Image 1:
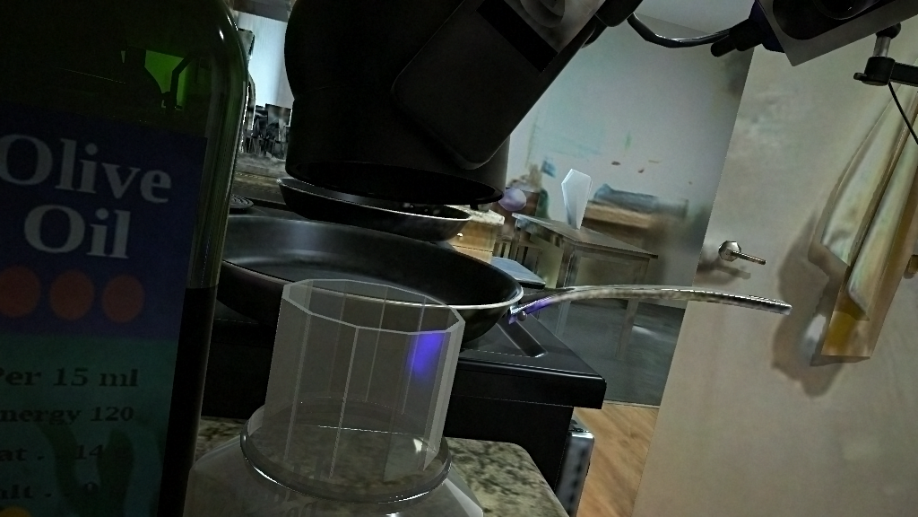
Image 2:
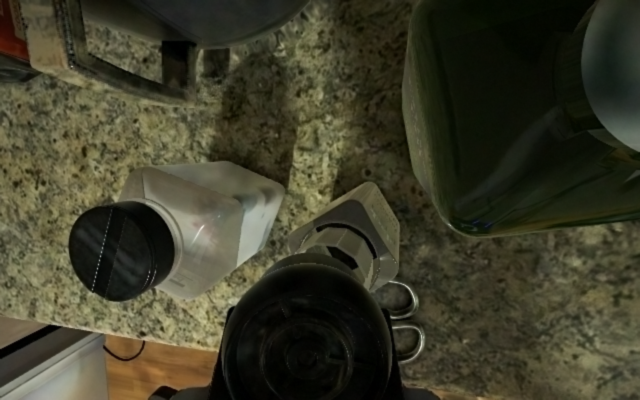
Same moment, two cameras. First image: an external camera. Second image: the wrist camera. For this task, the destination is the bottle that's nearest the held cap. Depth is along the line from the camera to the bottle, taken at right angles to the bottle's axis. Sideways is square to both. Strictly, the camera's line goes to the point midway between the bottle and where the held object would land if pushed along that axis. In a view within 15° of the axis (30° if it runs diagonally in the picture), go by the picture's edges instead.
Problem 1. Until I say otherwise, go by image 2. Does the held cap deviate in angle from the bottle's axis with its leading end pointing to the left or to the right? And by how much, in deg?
left, 11°
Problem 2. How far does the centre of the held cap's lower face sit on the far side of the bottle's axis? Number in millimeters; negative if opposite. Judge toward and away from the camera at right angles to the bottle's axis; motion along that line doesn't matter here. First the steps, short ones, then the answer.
Image 2: leading end at (309, 309), bottle at (325, 283)
Image 1: leading end at (396, 186), bottle at (374, 303)
Let g be the gap along the axis, d the offset away from image 2's camera, and s the offset to the right in image 2
s ≈ -0.3 mm
In image 2 it looks 11.7 mm out along the axis: 0.44 g + 0.9 d = 11.7
In image 1 it looks 25.7 mm out along the axis: 0.97 g - 0.08 d + 0.24 s = 25.7
Solving: g = 26.6 mm, d = 0.0 mm
=> 0.0
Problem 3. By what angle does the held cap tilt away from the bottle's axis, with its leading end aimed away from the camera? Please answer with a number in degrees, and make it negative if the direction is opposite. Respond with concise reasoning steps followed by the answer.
Leading end at (309, 309)
30 mm back along its center line: (307, 351)
If it were straight, that would be at (284, 353)
The difference has a component of 11.8 px nearer to the camera
At about 2.75 px/mm, that's 11.8 / 2.75 = 4.3 mm
Its back end leans asin(4.3 / 30) = 8° that way, so its leading end points further from the camera
=> +8
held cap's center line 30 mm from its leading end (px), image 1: (410, 52)
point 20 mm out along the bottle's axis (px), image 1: (390, 216)
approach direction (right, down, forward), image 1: [-0.20, 0.97, 0.16]
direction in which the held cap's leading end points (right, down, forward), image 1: [-0.10, 0.99, -0.06]
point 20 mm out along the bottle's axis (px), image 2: (314, 302)
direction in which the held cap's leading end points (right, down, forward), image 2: [0.00, -0.11, 0.99]
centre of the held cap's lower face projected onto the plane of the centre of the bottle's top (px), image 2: (324, 283)
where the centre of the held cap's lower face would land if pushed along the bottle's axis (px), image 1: (374, 303)
